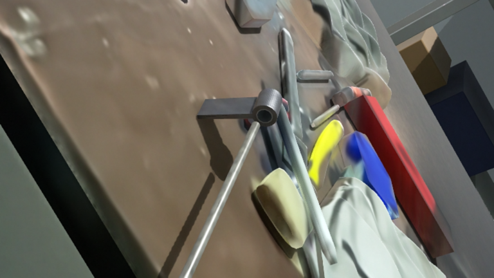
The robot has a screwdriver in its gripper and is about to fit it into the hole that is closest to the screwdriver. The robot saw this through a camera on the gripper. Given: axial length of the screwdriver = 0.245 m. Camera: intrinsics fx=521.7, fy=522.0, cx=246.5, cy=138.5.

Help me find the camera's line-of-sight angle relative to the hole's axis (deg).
36
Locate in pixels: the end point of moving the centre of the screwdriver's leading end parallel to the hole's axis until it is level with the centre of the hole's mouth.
[258, 117]
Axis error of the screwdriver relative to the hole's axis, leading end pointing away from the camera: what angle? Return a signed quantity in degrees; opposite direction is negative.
0
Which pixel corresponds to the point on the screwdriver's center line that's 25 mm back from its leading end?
[244, 149]
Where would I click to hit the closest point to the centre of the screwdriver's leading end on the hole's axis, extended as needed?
[261, 124]
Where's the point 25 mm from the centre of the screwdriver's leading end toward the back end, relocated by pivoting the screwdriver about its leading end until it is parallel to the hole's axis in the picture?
[247, 150]
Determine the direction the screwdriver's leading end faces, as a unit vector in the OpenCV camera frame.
[0.27, -0.57, 0.78]
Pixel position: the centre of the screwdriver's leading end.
[255, 125]
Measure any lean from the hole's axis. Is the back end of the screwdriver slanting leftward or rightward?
It slants leftward.
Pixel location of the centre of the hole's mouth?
[264, 116]
